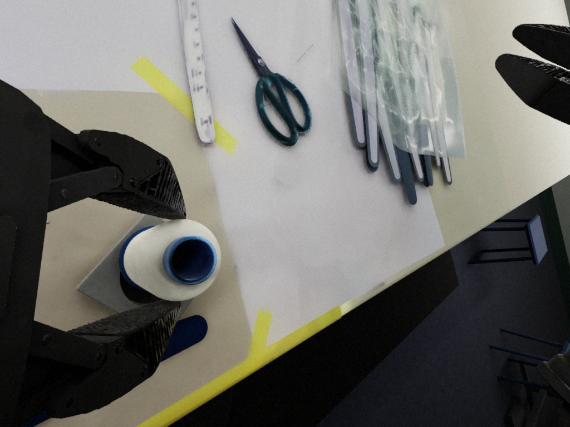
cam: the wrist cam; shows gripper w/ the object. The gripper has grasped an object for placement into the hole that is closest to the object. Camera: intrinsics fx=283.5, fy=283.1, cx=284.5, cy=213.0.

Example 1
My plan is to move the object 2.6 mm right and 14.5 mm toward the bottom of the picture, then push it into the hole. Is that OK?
Yes. It's already straight, so go ahead.
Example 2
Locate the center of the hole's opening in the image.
(157,274)
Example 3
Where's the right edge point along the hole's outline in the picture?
(190,273)
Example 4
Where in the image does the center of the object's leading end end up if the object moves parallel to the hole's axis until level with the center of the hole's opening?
(155,258)
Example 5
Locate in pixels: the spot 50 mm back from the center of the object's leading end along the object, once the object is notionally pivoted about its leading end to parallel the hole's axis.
(169,258)
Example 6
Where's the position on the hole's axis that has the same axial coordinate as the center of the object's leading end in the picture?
(157,274)
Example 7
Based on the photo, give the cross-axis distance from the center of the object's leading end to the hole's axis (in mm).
14.7 mm
